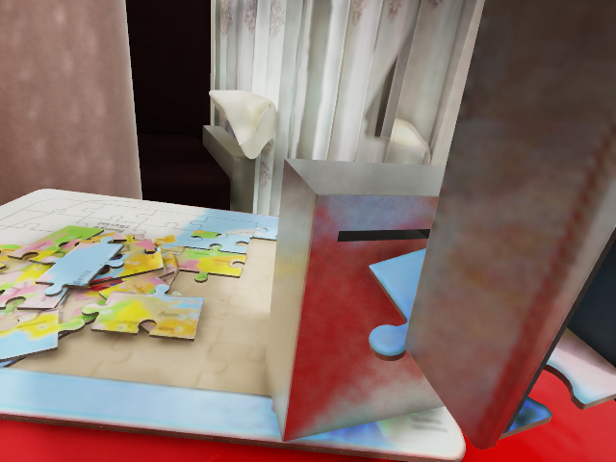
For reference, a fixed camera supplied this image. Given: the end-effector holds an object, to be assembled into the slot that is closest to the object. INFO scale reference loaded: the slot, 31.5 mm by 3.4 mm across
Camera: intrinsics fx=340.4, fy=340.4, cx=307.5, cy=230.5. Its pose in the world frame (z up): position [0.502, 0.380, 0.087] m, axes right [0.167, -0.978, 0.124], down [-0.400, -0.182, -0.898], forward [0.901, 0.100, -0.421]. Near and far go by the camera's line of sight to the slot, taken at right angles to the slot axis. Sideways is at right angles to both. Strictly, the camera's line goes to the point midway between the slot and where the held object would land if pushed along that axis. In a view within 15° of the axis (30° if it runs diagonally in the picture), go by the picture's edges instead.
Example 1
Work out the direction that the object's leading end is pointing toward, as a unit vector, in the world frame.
[0.91, 0.40, 0.06]
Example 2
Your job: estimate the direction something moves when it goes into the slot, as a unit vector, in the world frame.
[0.89, 0.45, 0.00]
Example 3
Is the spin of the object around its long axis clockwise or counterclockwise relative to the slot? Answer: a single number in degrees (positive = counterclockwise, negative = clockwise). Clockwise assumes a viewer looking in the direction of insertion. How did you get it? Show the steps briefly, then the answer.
Across its leading end, its midline runs from [368, 264] to [460, 240]
Matched to the slot, that would run from [369, 252] to [457, 251]
So it's rolled about 16° counterclockwise
Answer: 16
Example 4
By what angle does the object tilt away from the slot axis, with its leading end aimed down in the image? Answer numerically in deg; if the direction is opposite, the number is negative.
-5
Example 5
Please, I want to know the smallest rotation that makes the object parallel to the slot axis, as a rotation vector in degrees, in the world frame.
[-2, 3, 3]
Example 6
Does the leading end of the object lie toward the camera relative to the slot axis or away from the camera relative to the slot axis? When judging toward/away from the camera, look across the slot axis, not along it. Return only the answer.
away
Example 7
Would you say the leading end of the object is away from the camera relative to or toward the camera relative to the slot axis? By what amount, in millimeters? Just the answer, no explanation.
away, 6.1 mm
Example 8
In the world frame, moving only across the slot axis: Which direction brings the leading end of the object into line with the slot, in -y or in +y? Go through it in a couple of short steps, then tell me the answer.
Move down in the image ≈ 2.0 mm, along [-0.27, 0.53, -0.81]
Move away from the camera ≈ -6.1 mm, along [0.36, -0.72, -0.59]
y: 2.0 × 0.53 + -6.1 × -0.72 = 5.5 mm
Answer: +y
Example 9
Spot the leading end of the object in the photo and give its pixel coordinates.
[415, 252]
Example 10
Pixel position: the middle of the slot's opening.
[386, 235]
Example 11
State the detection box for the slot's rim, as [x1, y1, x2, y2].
[337, 229, 431, 241]
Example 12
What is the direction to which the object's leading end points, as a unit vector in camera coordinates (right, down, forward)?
[-0.23, -0.49, 0.84]
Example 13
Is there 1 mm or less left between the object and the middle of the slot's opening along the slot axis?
no
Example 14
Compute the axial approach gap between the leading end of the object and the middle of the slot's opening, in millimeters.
7.4 mm
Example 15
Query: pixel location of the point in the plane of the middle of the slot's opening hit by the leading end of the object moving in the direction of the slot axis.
[401, 240]
